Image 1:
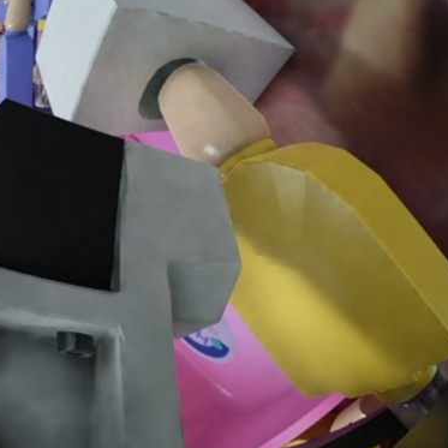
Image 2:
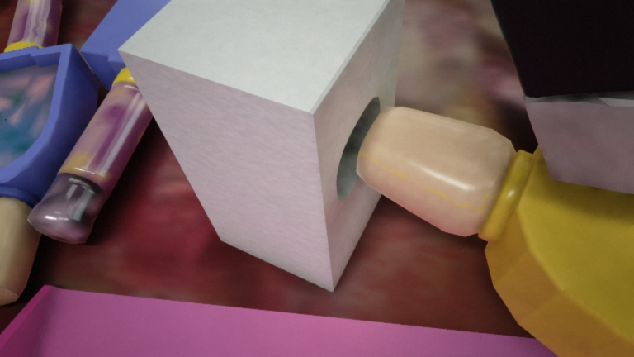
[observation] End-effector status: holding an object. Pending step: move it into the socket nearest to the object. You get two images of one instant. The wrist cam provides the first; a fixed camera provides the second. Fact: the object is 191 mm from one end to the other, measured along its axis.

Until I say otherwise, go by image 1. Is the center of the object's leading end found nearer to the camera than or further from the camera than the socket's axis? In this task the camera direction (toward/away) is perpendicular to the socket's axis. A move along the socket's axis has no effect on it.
Nearer

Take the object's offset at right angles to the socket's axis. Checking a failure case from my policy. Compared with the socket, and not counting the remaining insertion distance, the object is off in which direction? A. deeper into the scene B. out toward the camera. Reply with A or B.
B

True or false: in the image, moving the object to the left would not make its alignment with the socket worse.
True

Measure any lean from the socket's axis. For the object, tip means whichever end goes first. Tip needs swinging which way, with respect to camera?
Away from the camera.

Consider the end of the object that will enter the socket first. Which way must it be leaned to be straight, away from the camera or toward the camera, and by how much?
Away from the camera, 4°
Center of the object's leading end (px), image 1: [181, 82]
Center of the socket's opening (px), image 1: [173, 90]
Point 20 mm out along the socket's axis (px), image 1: [202, 131]
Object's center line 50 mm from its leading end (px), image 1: [268, 201]
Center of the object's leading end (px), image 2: [369, 139]
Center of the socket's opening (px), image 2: [359, 149]
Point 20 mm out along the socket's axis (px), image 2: [431, 174]
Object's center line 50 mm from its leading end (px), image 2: [556, 218]
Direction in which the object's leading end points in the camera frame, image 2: [-0.86, -0.40, 0.30]
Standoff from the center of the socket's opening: 0.8 mm
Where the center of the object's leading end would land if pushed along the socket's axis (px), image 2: [366, 138]
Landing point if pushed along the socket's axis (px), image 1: [180, 80]
